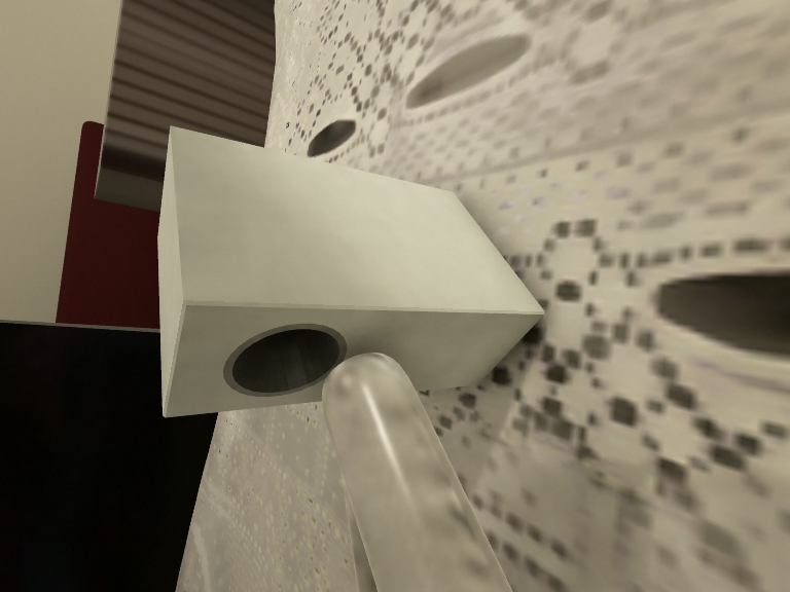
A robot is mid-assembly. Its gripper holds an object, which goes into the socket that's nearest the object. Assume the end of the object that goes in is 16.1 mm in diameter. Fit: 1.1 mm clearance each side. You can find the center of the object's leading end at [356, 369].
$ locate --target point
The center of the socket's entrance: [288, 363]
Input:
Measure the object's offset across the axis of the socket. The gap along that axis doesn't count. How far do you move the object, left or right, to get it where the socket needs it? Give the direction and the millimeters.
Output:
10.9 mm left
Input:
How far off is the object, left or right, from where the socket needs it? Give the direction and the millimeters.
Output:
10.9 mm right
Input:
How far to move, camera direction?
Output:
3.8 mm toward the camera.
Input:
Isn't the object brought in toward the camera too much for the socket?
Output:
No
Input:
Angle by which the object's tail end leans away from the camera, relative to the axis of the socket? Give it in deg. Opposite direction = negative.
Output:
1
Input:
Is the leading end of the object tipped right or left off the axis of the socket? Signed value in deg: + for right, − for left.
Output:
-1
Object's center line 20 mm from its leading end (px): [399, 477]
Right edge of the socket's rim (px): [339, 346]
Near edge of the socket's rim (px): [275, 333]
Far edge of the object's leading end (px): [359, 385]
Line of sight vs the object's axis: 62°
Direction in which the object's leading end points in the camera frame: [-0.38, -0.73, 0.57]
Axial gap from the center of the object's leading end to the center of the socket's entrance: 3.4 mm
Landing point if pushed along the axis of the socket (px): [351, 354]
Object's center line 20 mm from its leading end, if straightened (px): [396, 478]
